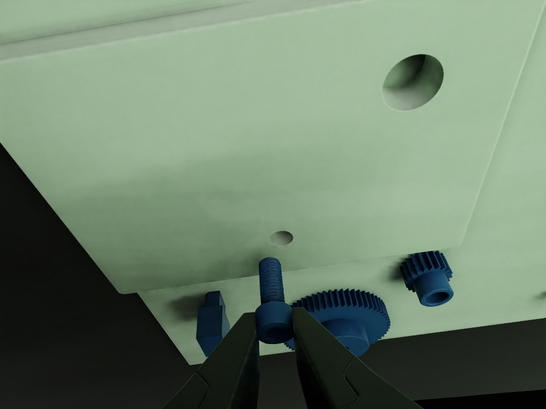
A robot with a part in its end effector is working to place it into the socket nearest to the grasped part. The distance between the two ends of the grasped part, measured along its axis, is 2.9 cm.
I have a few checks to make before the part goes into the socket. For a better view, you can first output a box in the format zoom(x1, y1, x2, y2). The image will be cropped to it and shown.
zoom(200, 180, 370, 350)
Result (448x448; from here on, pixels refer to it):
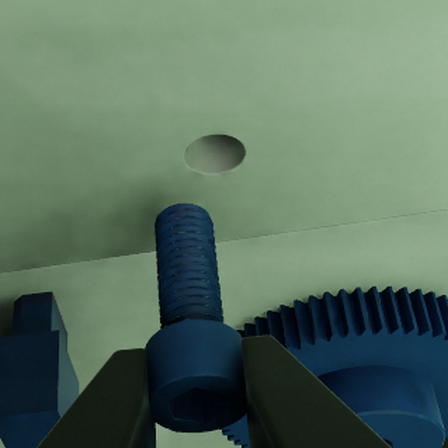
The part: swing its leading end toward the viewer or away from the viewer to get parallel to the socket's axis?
Toward
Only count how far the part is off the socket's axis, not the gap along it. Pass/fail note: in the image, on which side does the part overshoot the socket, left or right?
Left
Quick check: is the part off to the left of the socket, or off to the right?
It's off to the left.
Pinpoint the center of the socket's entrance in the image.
x=214, y=155
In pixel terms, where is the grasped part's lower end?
x=183, y=222
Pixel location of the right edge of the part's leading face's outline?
x=212, y=219
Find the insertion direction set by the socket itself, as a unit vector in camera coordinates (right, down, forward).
[-0.08, -0.70, 0.71]
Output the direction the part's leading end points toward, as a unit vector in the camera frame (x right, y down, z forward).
[-0.08, -0.64, 0.76]
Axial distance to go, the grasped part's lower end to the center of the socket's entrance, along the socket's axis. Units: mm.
12 mm
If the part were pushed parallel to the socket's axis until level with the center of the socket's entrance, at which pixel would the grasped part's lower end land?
x=178, y=157
